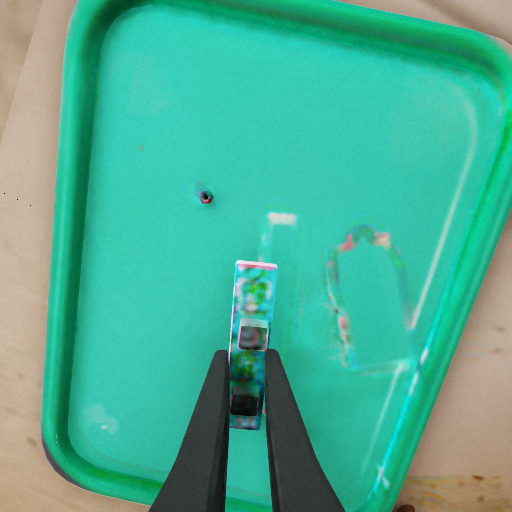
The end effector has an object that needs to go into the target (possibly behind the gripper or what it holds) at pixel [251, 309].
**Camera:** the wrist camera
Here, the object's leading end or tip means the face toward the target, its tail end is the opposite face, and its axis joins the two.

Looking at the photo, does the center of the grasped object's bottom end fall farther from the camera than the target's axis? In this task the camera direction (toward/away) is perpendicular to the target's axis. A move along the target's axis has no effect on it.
Yes
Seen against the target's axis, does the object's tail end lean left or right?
Right
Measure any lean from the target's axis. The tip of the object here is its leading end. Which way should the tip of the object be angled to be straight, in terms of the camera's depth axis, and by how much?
Away from the camera, 4°
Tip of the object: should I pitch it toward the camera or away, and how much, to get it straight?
Away, 4°
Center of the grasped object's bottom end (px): [249, 350]
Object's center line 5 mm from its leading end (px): [249, 360]
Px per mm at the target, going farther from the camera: 2.7
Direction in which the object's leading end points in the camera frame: [-0.02, -0.31, 0.95]
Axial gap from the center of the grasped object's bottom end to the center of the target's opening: 17.1 mm
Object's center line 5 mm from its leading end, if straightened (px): [247, 359]
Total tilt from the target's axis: 7°
